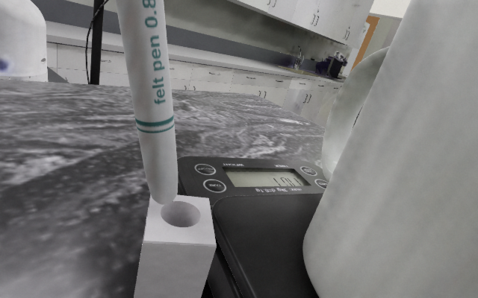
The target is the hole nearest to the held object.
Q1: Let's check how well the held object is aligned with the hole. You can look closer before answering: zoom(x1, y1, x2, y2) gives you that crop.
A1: zoom(100, 90, 260, 250)
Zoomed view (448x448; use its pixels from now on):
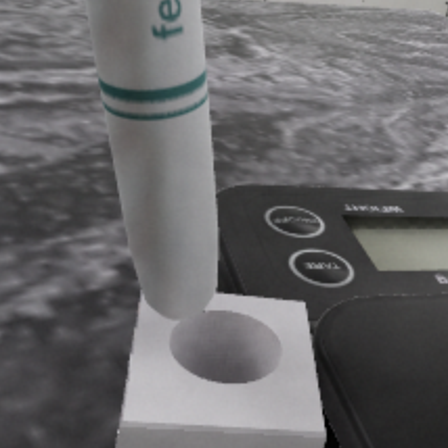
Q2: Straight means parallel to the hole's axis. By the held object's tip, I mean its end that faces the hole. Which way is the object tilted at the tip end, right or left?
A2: Right
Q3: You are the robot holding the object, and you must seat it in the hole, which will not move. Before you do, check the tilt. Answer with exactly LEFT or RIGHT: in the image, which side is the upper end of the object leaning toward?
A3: LEFT
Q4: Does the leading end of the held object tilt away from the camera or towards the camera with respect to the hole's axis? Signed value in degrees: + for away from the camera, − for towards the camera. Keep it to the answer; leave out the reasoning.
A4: 6
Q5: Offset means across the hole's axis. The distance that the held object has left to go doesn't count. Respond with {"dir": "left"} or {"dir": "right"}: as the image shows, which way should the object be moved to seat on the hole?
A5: {"dir": "right"}
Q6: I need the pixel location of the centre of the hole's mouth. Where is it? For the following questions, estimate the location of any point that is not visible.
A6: (226, 344)
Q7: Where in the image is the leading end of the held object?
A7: (182, 307)
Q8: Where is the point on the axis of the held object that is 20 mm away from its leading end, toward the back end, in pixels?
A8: (166, 173)
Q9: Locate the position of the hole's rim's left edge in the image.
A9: (169, 336)
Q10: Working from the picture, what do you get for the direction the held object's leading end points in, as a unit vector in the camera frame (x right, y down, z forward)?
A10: [-0.04, 0.86, 0.51]
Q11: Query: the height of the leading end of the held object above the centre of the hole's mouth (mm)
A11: 5.3
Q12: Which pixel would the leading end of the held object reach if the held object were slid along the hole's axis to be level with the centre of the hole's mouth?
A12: (176, 340)
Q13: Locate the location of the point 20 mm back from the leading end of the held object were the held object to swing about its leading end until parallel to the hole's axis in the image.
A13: (209, 169)
